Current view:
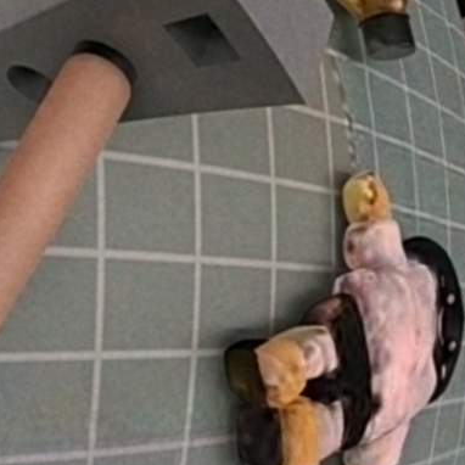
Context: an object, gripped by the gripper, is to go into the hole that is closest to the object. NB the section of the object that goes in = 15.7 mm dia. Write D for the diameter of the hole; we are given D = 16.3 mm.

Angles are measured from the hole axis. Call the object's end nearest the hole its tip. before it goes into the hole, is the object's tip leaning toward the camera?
yes
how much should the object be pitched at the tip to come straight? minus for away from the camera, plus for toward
-5°
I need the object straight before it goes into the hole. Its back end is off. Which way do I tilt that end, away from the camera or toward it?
Toward the camera.
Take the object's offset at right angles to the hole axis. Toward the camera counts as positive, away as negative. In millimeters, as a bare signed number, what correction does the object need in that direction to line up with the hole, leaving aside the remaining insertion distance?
-2
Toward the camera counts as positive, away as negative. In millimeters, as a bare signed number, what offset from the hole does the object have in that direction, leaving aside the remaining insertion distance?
2
